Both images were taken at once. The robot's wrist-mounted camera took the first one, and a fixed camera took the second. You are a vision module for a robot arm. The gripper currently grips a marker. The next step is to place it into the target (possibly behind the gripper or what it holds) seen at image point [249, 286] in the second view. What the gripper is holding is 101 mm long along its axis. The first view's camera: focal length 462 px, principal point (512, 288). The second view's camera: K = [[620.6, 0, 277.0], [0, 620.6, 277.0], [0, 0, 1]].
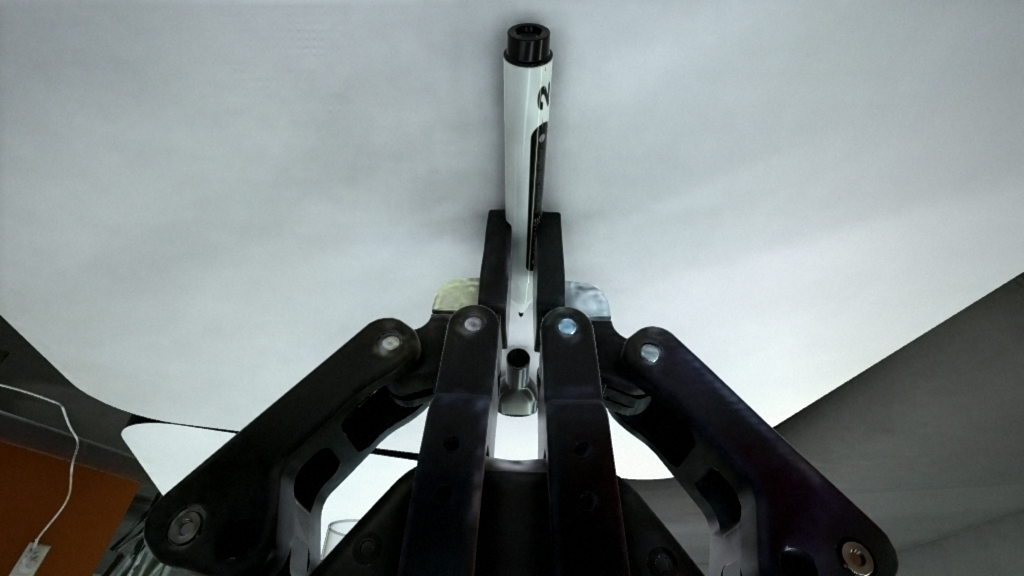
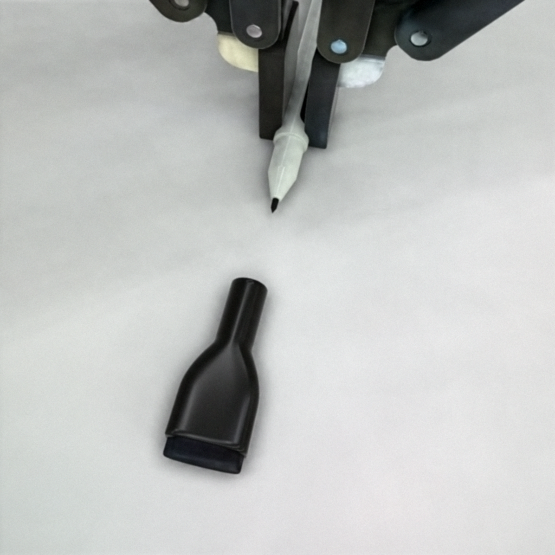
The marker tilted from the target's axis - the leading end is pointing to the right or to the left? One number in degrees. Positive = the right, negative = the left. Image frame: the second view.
1

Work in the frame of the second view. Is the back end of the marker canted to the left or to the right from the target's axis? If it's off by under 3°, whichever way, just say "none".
none

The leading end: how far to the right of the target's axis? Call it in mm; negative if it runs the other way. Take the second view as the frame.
0.5

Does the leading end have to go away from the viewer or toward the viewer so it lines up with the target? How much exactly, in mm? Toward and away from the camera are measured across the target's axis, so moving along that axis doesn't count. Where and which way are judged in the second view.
toward, 1.9 mm

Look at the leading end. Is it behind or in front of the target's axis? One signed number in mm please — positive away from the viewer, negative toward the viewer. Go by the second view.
1.9

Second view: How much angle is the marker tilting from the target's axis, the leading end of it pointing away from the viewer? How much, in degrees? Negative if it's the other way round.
1
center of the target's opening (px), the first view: (518, 357)
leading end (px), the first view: (520, 317)
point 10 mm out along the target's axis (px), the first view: (518, 344)
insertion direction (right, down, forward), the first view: [-0.01, 0.65, 0.76]
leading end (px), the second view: (272, 213)
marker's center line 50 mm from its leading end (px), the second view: (305, 86)
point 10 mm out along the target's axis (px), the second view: (258, 254)
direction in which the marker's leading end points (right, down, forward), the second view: [-0.21, 0.87, -0.45]
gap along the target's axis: 25.2 mm
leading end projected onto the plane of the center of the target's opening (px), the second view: (251, 289)
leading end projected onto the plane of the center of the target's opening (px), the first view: (519, 353)
